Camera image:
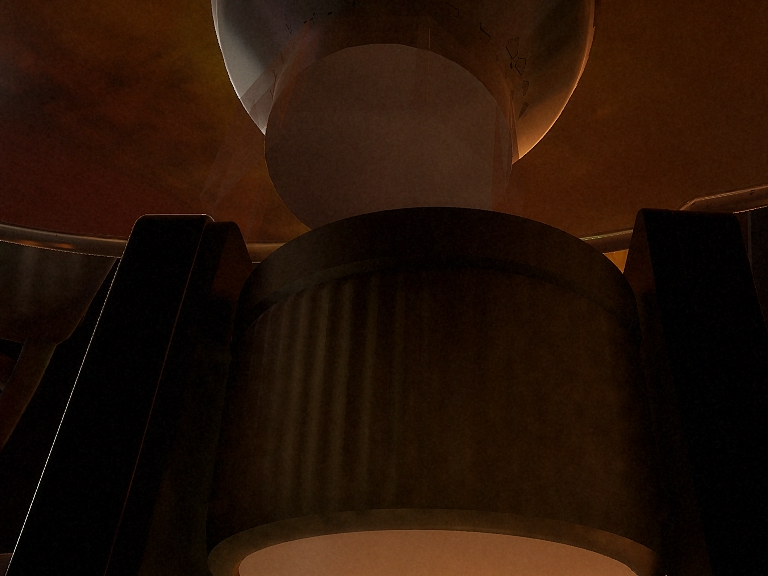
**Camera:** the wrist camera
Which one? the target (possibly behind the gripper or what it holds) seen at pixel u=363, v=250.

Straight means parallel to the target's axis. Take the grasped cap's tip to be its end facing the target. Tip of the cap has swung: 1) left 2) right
1

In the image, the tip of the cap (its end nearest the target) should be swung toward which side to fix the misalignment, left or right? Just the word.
right

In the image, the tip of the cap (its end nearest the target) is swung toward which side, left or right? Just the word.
left

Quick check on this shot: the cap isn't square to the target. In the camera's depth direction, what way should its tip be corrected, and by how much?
Away from the camera, 12°

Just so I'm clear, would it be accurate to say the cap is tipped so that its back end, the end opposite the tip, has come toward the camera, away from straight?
No

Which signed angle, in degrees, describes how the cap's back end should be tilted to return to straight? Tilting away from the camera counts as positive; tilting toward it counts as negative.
-12°

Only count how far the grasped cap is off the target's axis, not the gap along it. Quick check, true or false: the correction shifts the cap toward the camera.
True

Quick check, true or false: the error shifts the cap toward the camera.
False

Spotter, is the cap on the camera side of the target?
No

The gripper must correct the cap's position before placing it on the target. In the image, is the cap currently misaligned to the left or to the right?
To the right

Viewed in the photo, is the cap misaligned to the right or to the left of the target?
Right
